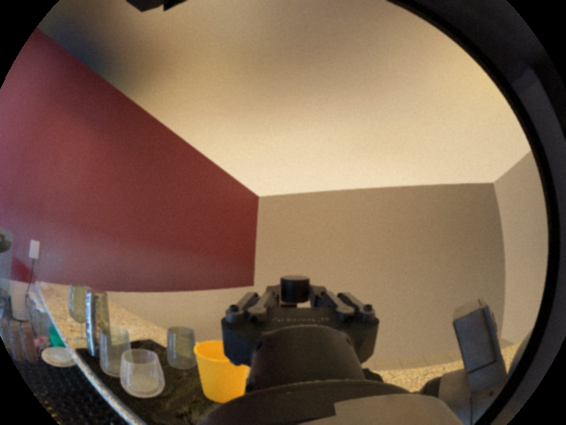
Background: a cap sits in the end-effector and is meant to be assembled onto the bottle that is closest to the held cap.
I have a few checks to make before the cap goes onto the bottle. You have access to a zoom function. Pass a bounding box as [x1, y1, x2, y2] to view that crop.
[230, 250, 330, 350]
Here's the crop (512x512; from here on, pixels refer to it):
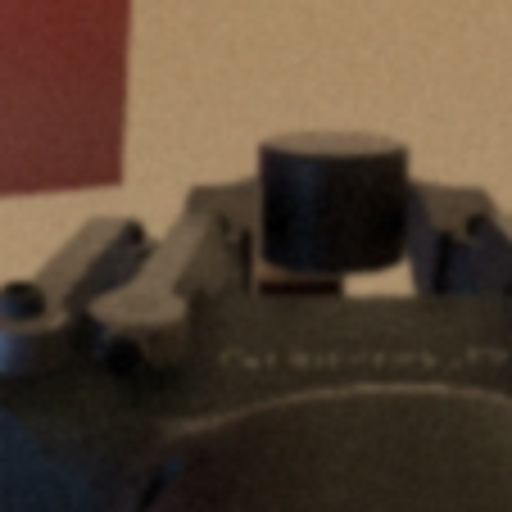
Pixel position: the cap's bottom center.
[331, 254]
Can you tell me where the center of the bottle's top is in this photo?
[281, 272]
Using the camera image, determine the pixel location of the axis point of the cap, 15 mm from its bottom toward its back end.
[333, 184]
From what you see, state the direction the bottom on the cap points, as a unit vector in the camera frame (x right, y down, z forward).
[-0.02, 0.99, -0.13]
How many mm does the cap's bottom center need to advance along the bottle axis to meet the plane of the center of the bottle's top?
6.0 mm
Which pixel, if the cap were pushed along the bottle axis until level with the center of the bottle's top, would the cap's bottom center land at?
[330, 281]
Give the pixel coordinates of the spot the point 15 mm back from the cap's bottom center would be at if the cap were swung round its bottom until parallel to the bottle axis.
[334, 183]
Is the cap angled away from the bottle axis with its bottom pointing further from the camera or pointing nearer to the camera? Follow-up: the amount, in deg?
8 degrees further
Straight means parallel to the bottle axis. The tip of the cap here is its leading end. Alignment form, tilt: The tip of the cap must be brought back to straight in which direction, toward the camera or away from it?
The tip must be brought back 8° toward the camera.
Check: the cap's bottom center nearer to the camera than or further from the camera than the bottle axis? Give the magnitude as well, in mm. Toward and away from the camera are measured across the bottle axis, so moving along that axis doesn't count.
Hard to tell from this view: probably between 22.0 mm nearer and 4.0 mm further. I'd look again from closer, or from another side.
